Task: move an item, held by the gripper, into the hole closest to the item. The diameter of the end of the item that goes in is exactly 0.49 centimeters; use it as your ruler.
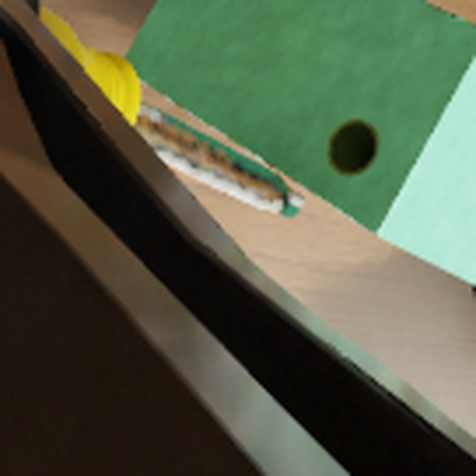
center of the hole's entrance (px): [353, 147]
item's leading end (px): [299, 206]
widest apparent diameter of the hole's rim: 51 px
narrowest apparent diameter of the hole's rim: 43 px
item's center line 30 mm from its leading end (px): [183, 148]
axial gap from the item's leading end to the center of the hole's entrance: 9 mm
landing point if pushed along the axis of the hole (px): [334, 223]
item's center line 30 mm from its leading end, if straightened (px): [158, 137]
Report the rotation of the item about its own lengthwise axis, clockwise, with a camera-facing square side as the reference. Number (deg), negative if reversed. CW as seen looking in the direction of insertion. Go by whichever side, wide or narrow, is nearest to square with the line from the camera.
6
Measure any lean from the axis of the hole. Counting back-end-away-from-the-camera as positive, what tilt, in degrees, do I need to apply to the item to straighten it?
7 degrees
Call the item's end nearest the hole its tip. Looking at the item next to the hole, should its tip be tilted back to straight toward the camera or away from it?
Its tip should be tilted back toward the camera.
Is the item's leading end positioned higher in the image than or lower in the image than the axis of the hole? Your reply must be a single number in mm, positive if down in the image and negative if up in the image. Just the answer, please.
10
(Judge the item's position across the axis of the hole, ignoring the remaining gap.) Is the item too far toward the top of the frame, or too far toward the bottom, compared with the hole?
Too far toward the bottom
